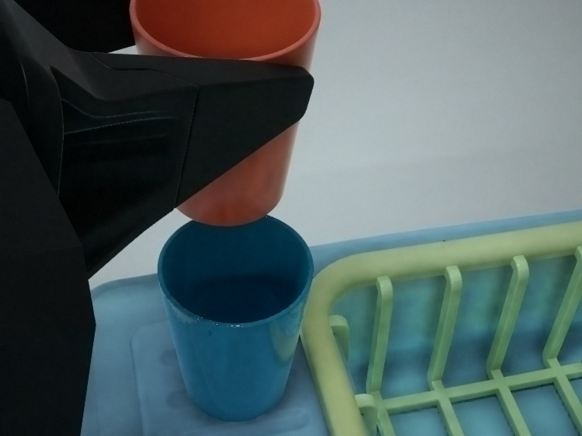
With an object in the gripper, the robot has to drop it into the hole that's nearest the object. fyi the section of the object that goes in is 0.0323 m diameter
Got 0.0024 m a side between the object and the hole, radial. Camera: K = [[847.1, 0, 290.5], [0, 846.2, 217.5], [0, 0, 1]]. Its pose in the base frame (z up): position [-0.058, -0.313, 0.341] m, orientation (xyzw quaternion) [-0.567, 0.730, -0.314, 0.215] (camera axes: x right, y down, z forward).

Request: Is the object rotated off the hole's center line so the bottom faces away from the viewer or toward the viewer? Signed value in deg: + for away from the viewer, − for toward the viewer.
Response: 0.7
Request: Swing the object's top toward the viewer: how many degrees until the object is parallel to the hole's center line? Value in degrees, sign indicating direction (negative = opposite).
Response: -0.7
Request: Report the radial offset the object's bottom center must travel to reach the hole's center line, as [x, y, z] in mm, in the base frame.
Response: [-13.8, 0.3, 0.0]
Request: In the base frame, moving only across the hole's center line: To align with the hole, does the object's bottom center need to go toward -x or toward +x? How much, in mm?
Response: 13.8 mm -x
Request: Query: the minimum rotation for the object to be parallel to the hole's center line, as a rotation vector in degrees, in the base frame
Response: [-1, 1, 0]
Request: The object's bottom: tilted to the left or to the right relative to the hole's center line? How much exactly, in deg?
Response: 0.9 deg left
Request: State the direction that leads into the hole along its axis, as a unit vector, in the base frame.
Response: [0.00, 0.00, -1.00]
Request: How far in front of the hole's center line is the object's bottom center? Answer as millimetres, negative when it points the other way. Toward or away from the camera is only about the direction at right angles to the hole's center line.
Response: -13.5
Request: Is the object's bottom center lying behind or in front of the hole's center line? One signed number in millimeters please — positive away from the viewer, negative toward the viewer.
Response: 13.5
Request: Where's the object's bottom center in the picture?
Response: (225, 184)
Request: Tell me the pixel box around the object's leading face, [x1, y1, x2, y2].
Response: [165, 145, 284, 228]
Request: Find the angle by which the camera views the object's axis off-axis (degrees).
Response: 46.2
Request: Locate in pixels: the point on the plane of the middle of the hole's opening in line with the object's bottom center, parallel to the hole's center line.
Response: (225, 227)
